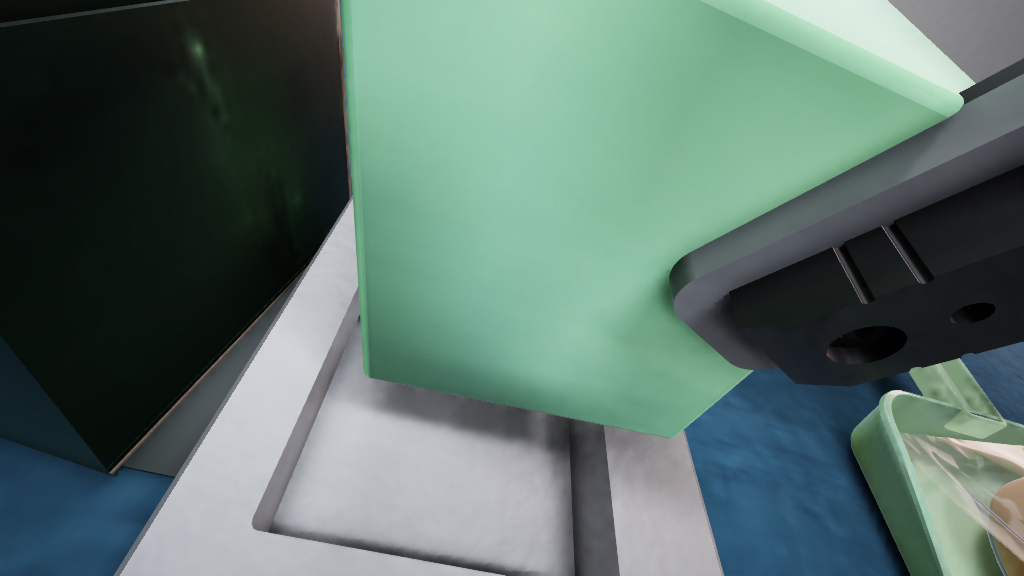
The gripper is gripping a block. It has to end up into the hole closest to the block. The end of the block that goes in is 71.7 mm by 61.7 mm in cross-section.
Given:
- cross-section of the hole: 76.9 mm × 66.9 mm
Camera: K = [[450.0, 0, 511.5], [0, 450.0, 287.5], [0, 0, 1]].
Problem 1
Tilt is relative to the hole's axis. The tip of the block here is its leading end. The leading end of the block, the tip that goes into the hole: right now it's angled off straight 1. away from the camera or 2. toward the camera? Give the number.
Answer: 1

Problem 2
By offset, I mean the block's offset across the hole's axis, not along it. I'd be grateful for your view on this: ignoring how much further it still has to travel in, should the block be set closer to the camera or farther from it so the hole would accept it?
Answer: closer

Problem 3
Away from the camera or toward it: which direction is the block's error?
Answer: Away from the camera.

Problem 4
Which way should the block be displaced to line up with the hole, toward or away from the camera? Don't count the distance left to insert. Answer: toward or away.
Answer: toward

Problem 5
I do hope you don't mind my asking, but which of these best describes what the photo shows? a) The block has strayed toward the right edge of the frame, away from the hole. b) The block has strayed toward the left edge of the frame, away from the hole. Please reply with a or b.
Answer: a

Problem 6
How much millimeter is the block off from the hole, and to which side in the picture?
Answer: 1.9 mm to the right

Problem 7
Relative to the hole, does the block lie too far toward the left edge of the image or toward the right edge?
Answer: It lies too far toward the right edge.

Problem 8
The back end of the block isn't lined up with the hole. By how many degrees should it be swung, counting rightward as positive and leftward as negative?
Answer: +4°

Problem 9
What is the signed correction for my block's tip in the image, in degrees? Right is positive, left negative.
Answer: -4°
